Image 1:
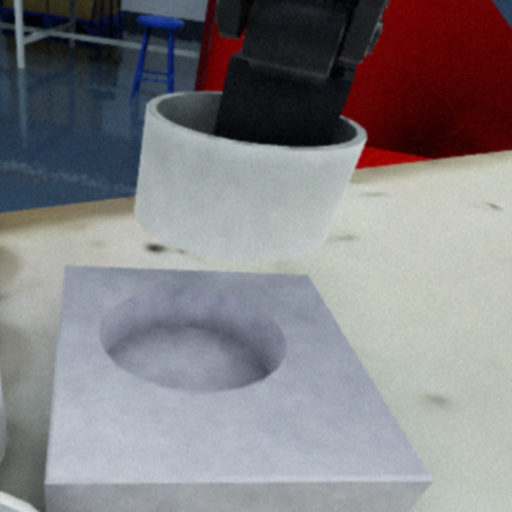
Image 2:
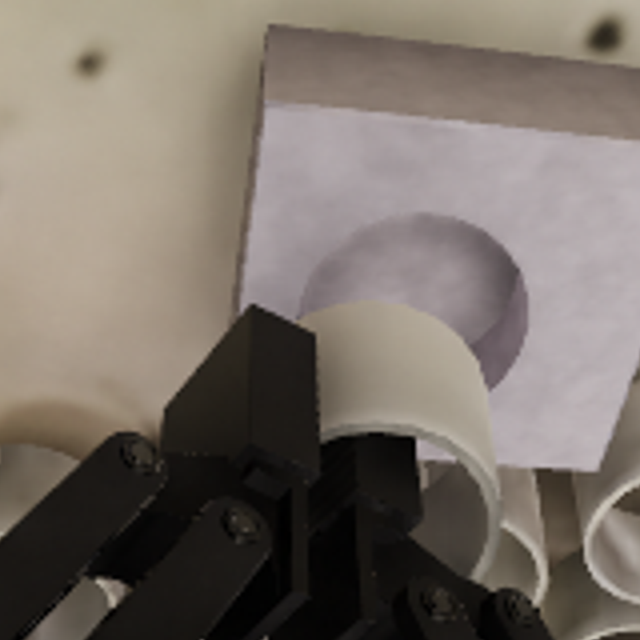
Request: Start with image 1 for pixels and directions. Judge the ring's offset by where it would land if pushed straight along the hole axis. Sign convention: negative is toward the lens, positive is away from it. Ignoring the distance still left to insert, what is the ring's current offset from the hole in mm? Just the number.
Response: 8.5

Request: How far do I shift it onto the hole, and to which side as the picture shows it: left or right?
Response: 2.0 mm to the left
